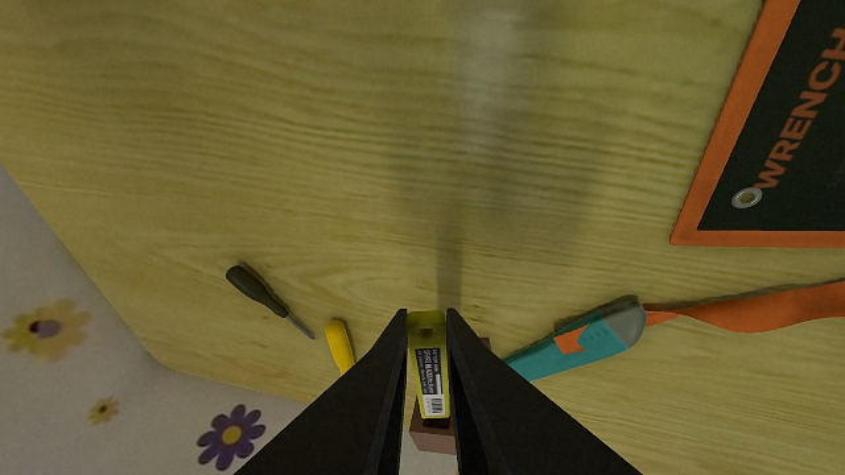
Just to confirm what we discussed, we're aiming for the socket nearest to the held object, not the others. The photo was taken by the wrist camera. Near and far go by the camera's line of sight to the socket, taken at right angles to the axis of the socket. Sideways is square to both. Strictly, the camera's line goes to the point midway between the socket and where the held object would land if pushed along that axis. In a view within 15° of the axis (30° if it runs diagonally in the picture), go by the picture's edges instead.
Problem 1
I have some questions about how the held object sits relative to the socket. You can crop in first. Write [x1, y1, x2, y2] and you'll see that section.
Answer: [350, 320, 490, 460]
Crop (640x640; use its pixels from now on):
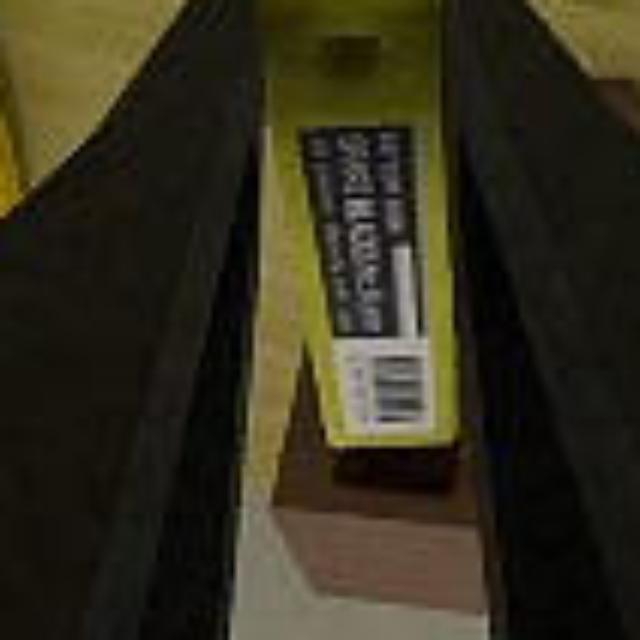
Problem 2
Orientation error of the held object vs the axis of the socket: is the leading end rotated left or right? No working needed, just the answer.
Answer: Left
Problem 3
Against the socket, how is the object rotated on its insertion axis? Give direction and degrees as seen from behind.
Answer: Anticlockwise 11°
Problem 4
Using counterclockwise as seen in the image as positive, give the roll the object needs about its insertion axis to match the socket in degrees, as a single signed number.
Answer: -11
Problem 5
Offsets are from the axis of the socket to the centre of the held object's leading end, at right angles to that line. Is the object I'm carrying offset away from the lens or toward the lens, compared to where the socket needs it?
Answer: It's offset toward the lens.
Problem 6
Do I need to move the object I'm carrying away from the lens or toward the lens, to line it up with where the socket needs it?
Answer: I need to move it away from the lens.
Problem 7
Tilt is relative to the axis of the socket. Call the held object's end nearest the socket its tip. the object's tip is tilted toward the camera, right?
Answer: no
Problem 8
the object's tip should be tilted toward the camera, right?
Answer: yes
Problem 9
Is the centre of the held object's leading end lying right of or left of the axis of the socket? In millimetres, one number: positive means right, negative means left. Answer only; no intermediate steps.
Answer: 1.5
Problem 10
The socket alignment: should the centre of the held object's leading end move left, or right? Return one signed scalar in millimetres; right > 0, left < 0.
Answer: -1.5
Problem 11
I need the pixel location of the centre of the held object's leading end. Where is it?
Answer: (391,414)
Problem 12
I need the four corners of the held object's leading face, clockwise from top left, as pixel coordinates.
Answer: (327,384), (451,379), (456,445), (328,450)
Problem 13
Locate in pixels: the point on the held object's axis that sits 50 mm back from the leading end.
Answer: (374,255)
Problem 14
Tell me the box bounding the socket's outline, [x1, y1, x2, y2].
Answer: [330, 418, 462, 498]
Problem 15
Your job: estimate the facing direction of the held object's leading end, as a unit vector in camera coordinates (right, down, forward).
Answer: [0.07, 0.74, 0.67]
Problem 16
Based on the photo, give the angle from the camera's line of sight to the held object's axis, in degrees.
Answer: 17°
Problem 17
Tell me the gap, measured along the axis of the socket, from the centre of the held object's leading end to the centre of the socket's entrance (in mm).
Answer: 18.4 mm
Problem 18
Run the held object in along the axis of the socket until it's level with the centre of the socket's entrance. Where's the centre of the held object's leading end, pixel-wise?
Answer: (419,484)
